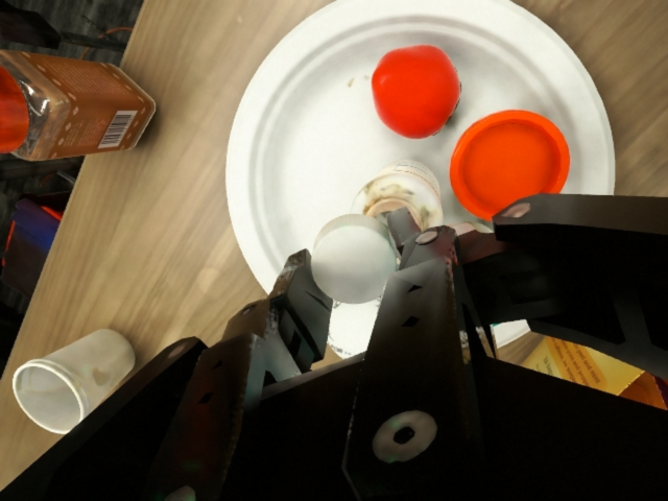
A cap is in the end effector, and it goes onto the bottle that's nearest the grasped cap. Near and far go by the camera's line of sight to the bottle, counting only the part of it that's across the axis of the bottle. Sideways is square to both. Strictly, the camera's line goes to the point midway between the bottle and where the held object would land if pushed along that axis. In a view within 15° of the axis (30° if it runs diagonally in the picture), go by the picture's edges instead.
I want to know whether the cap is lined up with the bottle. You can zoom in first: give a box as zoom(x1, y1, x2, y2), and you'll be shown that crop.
zoom(250, 160, 440, 350)
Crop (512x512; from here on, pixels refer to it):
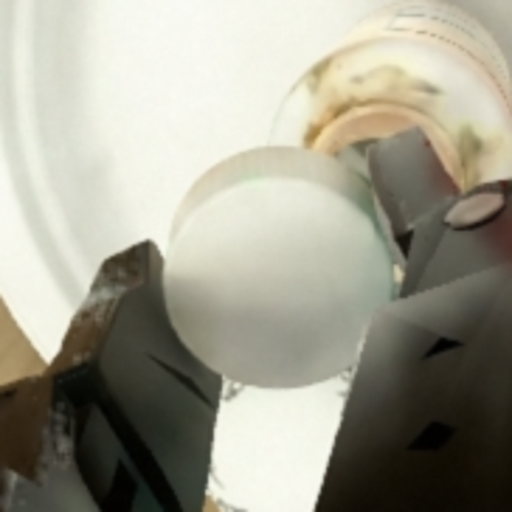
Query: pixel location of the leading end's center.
(279, 251)
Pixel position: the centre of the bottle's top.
(375, 200)
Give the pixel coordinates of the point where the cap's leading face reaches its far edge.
(235, 342)
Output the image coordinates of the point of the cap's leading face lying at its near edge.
(327, 153)
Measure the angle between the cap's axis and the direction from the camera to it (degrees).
22
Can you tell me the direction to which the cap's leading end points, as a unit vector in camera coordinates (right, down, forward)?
[0.07, -0.37, 0.93]
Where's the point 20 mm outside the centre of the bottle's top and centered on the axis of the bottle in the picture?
(358, 241)
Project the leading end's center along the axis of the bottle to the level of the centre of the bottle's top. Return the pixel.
(325, 176)
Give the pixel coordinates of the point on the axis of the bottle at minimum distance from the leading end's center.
(341, 281)
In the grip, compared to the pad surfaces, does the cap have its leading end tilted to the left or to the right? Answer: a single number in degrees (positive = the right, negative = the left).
1
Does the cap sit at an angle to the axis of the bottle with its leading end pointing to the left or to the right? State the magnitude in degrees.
10° left
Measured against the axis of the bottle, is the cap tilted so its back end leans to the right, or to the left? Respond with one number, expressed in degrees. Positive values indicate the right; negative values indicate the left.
10
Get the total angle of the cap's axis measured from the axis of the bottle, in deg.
10
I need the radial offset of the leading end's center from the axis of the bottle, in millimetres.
8.4
